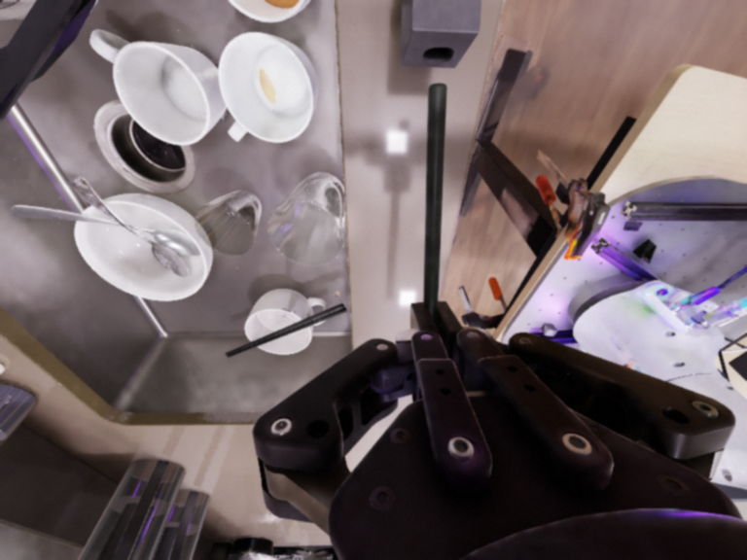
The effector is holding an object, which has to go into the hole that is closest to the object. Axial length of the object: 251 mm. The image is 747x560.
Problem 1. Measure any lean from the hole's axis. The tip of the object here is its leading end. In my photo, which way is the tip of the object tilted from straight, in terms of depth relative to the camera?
Toward the camera
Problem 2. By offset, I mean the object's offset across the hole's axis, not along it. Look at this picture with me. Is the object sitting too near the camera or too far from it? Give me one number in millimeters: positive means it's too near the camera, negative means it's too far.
+8 mm
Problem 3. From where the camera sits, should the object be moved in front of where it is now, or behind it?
behind
